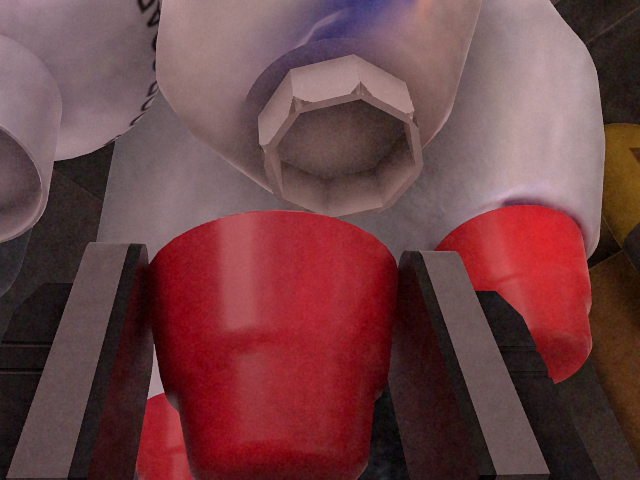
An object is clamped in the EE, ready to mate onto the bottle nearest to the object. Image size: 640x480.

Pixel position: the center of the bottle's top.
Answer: [344, 163]
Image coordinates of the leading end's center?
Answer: [273, 283]
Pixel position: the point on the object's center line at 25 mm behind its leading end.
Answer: [279, 460]
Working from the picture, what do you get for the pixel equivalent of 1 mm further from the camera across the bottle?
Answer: 4.6
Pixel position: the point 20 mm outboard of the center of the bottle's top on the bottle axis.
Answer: [360, 245]
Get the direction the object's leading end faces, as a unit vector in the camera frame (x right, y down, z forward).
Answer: [-0.07, -0.81, 0.59]
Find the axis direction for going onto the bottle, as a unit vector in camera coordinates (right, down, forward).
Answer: [-0.09, -0.70, 0.71]
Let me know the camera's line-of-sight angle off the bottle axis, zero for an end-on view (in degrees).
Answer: 38.9°
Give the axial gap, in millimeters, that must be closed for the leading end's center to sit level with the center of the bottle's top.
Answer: 28.1 mm
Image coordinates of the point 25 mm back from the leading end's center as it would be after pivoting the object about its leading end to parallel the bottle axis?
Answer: [283, 444]
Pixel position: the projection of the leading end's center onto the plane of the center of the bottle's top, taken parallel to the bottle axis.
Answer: [265, 159]
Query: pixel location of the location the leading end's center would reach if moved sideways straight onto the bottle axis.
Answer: [367, 285]
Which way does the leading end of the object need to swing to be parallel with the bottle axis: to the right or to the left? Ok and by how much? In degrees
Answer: left, 2.2°
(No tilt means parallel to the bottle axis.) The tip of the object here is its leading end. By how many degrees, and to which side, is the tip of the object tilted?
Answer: 2.2° to the right
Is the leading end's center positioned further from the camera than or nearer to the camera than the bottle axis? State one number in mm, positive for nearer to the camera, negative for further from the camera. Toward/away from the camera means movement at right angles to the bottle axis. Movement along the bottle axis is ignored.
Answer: 2.9
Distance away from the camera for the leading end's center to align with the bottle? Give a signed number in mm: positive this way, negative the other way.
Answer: 2.9
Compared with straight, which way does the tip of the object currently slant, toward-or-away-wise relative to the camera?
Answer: Toward the camera
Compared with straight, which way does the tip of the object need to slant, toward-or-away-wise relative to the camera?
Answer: Away from the camera
